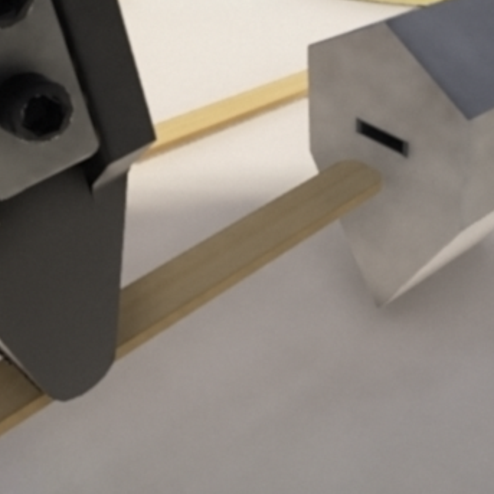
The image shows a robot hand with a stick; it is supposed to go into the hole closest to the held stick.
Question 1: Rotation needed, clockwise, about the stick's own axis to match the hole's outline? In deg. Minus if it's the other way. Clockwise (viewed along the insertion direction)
2
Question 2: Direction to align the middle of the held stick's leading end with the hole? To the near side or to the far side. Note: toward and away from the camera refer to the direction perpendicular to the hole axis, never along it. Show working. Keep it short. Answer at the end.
Leading end at [369, 170], hole at [381, 137]
Gap along the axis ≈ 7.7 mm
Pushed straight in, it lands at [404, 152]
Its miss has a component of 13.4 px to the near side
Scale that way ≈ 4.06 px/mm
Offset = 13.4 / 4.06 = 3.3 mm
Final answer: Far side
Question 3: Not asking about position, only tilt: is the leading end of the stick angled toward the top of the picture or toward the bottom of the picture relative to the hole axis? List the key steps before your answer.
Leading end at [369, 170]
30 mm back along its center line: [203, 271]
If it were straight, that would be at [200, 255]
The difference has a component of 16.2 px toward the bottom of the picture
At about 7.85 px/mm, that's 16.2 / 7.85 = 2.1 mm
Its back end leans asin(2.1 / 30) = 4° that way, so its leading end points toward the top of the picture
Final answer: Up
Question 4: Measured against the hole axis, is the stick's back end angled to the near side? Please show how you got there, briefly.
If it were straight, the stick would be seen about 52° from end-on
It's seen about 55° from end-on
Its back end leans 55 - 52 = 3° to the far side, so its leading end points to the near side
Final answer: No
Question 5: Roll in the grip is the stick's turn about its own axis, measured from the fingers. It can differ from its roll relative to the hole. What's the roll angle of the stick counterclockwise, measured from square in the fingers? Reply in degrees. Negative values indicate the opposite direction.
1
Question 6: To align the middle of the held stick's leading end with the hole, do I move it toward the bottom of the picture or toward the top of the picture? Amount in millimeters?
3.7 mm up
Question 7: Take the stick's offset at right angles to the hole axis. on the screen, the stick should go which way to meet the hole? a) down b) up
b
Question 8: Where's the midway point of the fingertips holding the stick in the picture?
[73, 386]
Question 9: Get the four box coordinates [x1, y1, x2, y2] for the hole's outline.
[360, 120, 403, 154]
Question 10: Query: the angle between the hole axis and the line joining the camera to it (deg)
51
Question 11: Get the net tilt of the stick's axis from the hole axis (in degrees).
5
